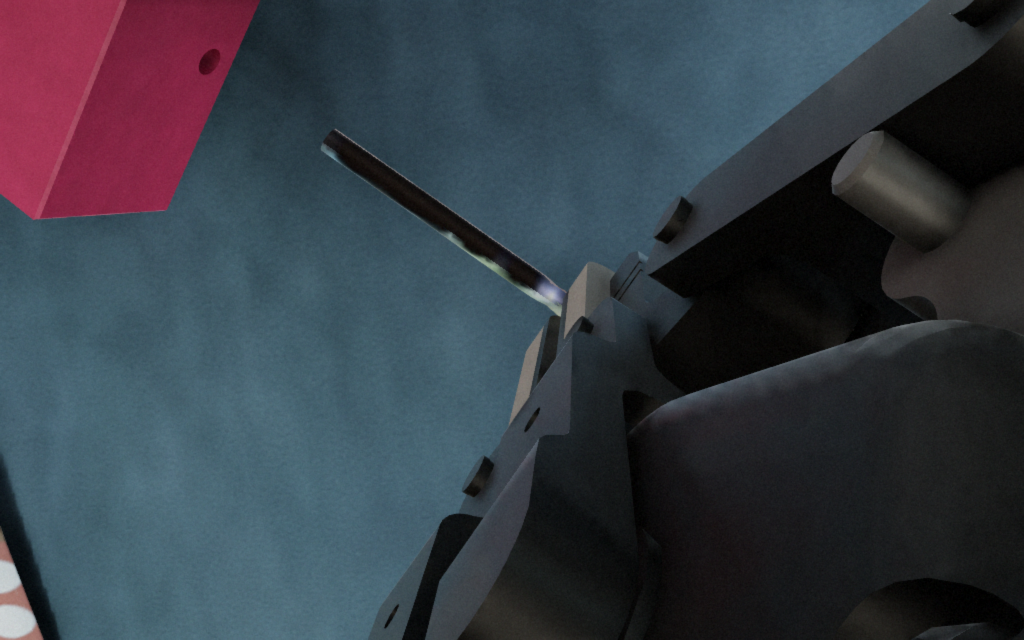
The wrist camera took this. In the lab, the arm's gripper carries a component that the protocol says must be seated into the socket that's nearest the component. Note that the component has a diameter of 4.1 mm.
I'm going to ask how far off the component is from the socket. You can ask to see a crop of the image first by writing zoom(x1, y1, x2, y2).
zoom(190, 0, 550, 360)
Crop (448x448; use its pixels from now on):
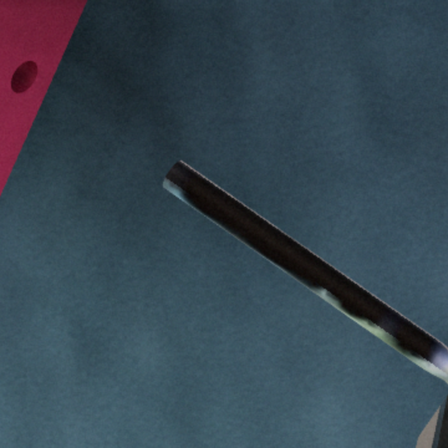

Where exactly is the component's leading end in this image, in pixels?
(172, 173)

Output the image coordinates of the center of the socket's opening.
(24, 77)

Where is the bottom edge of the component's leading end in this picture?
(163, 187)

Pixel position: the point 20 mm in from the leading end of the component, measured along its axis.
(301, 264)

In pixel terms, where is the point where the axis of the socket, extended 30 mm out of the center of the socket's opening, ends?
(193, 195)

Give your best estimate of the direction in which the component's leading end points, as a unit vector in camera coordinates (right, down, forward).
[-0.82, -0.57, 0.04]

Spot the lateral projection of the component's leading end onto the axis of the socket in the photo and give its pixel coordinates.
(179, 185)

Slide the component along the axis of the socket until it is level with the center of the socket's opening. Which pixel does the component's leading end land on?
(15, 63)

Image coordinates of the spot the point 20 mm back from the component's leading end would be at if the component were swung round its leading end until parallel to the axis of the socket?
(295, 259)

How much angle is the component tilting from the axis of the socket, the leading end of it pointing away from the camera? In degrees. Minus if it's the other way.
-11

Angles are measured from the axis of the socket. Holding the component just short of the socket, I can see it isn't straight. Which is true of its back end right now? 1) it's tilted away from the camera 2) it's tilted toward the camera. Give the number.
1

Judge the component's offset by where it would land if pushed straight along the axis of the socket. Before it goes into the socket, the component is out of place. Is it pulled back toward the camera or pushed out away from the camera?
Pulled back
